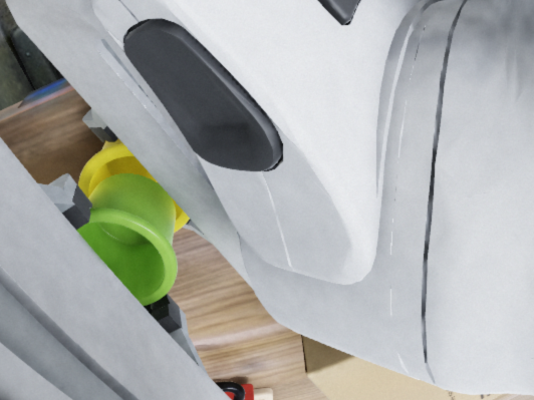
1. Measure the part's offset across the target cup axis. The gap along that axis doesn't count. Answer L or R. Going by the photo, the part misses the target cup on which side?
L
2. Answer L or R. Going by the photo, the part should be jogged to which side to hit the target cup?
R
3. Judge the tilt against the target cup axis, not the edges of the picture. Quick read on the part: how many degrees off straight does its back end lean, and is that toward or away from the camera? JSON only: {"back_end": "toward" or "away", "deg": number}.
{"back_end": "toward", "deg": 2}
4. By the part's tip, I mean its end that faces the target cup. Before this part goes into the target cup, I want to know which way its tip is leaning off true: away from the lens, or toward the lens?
Away from the lens
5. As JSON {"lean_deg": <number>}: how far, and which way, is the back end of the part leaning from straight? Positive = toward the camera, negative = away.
{"lean_deg": 2}
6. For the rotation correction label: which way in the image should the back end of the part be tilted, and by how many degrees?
Right, 7°
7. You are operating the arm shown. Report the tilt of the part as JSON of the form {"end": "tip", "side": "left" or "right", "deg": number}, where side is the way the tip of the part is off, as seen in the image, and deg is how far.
{"end": "tip", "side": "right", "deg": 7}
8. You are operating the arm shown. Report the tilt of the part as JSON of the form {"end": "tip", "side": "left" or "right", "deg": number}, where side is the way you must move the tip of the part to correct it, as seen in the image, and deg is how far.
{"end": "tip", "side": "left", "deg": 7}
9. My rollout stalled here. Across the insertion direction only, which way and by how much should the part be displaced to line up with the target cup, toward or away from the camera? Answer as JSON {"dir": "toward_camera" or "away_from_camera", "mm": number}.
{"dir": "toward_camera", "mm": 4}
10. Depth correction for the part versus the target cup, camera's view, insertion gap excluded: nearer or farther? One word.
nearer
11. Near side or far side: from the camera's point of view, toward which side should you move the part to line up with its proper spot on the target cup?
Near side
